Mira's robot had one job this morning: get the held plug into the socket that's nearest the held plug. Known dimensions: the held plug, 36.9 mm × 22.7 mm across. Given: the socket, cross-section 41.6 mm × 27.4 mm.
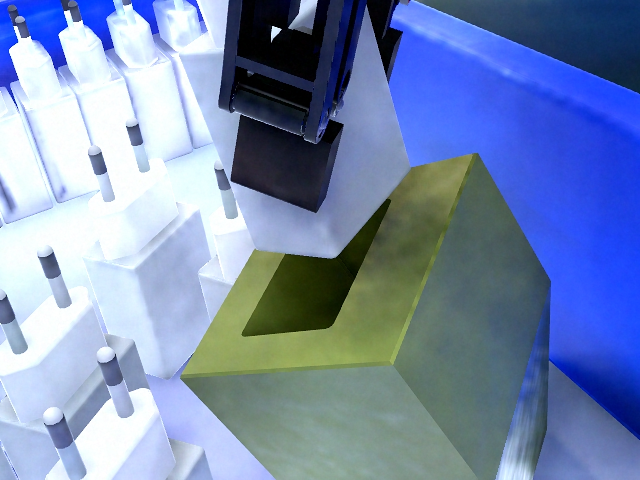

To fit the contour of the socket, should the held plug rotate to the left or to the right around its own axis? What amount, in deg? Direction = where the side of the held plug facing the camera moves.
6° right

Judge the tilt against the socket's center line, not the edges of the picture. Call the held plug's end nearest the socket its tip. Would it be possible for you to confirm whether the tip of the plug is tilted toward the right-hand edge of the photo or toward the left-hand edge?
It is tilted toward the left-hand edge.

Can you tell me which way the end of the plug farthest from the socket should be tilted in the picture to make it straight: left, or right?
Left

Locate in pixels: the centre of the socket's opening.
(317,266)

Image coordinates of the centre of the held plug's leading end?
(335,209)

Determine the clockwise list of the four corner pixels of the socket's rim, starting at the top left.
(306,215), (393,197), (331,328), (239,337)

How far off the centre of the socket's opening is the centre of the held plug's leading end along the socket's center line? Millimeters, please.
9 mm

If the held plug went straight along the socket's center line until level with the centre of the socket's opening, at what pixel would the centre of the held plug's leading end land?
(355,238)
